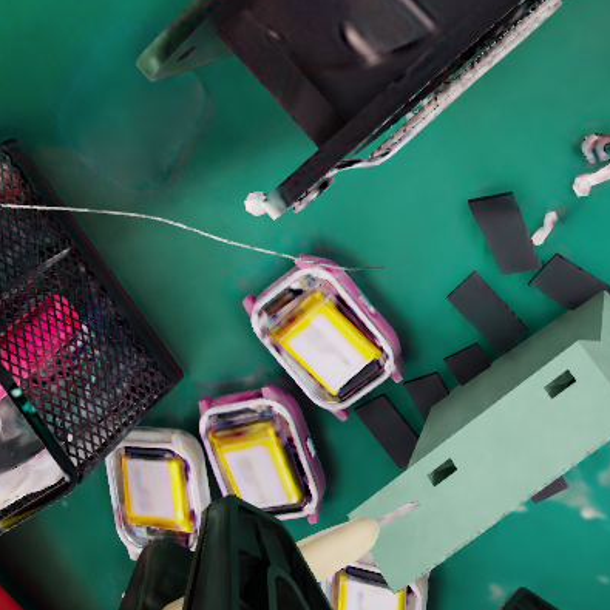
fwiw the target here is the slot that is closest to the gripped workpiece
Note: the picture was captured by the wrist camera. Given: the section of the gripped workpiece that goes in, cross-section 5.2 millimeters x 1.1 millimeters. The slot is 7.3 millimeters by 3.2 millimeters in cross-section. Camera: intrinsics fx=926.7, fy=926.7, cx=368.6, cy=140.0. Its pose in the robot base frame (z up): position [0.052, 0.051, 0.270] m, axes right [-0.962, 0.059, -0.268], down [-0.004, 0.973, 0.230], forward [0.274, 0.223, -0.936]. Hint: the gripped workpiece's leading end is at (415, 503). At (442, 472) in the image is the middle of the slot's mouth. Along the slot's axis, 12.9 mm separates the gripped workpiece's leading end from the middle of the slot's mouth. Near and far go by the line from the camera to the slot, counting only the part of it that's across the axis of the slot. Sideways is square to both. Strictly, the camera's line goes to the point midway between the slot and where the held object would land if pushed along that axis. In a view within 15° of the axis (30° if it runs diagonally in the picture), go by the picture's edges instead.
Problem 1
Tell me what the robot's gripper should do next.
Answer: Roll the gripped workpiece 16° counterclockwise, as seen from its back end. Move the gripped workpiece 4 mm toward the top of the picture and 4 mm to the near side. Then push it straight in.
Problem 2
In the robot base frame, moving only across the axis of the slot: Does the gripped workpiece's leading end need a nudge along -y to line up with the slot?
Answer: Yes
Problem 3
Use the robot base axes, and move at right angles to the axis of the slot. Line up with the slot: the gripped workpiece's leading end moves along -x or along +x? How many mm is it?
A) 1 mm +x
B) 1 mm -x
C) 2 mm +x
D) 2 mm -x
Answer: D
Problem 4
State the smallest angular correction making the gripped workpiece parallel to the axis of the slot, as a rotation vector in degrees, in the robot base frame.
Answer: [1, 1, 1]
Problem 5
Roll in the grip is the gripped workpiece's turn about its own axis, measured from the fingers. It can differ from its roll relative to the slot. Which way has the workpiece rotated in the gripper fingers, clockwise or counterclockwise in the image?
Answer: Clockwise
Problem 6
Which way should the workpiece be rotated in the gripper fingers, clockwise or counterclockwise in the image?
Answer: Counterclockwise
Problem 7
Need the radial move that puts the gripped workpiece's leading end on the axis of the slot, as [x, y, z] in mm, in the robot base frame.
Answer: [-1.9, -4.9, -2.1]
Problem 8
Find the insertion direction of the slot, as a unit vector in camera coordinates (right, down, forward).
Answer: [0.38, 0.20, 0.90]
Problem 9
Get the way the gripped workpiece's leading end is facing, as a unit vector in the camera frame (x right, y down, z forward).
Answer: [0.35, 0.19, 0.91]
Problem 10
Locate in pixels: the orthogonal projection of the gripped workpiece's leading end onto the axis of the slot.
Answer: (424, 479)
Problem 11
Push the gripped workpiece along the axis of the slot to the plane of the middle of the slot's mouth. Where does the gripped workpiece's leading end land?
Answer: (433, 495)
